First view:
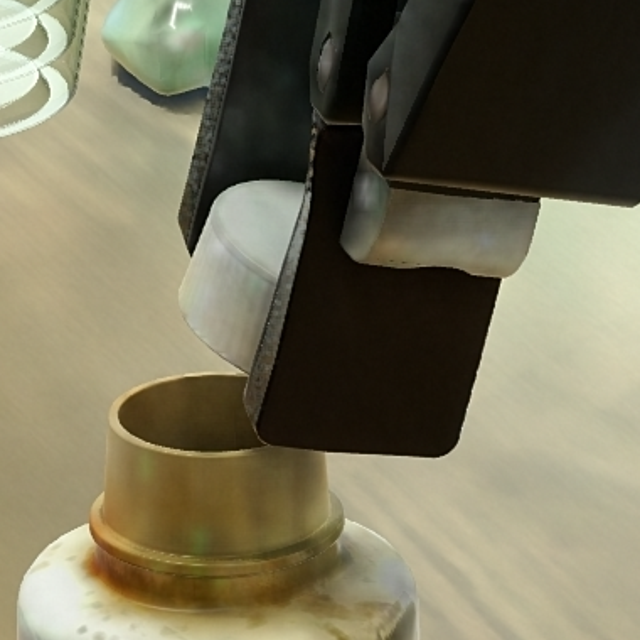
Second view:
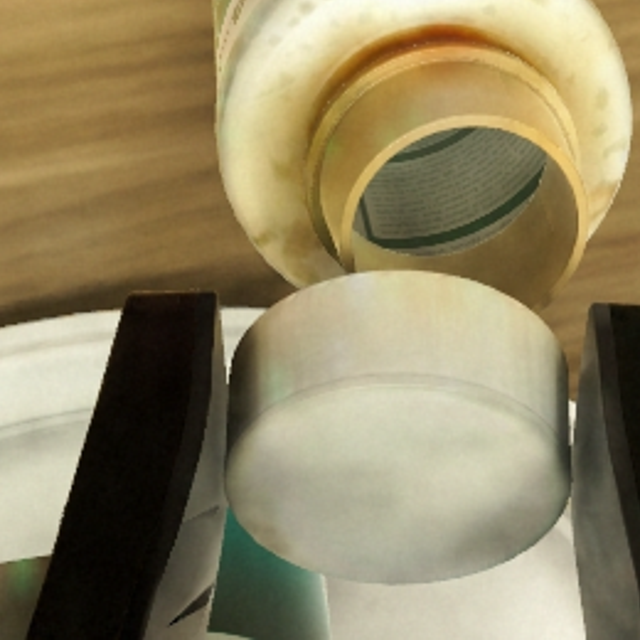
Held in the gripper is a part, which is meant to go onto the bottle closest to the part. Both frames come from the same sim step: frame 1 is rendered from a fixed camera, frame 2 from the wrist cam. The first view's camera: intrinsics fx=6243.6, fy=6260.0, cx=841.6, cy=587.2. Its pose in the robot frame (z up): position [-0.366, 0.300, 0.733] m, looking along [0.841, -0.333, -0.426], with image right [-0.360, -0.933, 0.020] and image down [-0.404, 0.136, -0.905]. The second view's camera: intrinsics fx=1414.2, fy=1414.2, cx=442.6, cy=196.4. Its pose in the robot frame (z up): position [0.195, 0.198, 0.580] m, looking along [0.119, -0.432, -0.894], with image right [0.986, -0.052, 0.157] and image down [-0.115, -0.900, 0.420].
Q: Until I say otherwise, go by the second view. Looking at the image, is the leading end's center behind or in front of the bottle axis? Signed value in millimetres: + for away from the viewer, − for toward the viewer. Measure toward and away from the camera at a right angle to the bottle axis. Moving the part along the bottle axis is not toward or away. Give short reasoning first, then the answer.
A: The second view: leading end at [399, 381], bottle at [466, 233]
The first view: leading end at [305, 341], bottle at [214, 412]
Let g be the gap along the axis, d the offset away from the second view's camera, and s the offset to the right in the second view
s ≈ -9.1 mm
In the second view it looks 9.4 mm out along the axis: 0.48 g + 0.88 d + 0.07 s = 9.4
In the first view it looks 7.1 mm out along the axis: 0.92 g + 0.18 d + 0.36 s = 7.1
Solving: g = 10.1 mm, d = 5.9 mm
Answer: 5.9
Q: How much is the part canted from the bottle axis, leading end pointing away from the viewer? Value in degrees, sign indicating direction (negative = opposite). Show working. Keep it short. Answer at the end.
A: Leading end at [399, 381]
10 mm back along its center line: [398, 480]
If it were straight, that would be at [416, 451]
The difference has a component of 26.9 px away from the viewer
At about 10.62 px/mm, that's 26.9 / 10.62 = 2.5 mm
Its rear end leans asin(2.5 / 10) = 14° that way, so its leading end points toward the viewer
Answer: -14
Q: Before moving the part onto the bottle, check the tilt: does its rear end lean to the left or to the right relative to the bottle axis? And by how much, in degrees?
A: 12° left
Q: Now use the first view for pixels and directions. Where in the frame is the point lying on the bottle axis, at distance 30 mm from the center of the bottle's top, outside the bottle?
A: [208, 142]
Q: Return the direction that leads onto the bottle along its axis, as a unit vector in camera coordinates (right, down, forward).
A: [-0.02, 0.90, 0.43]
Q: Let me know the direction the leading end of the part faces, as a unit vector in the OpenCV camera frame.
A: [-0.34, 0.83, 0.43]
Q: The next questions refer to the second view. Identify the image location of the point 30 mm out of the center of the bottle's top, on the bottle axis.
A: [541, 427]
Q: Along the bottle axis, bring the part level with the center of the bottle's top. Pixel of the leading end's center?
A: [384, 320]
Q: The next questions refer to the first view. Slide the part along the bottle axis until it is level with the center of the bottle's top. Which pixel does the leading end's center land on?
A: [307, 431]
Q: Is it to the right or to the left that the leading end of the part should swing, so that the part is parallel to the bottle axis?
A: Right
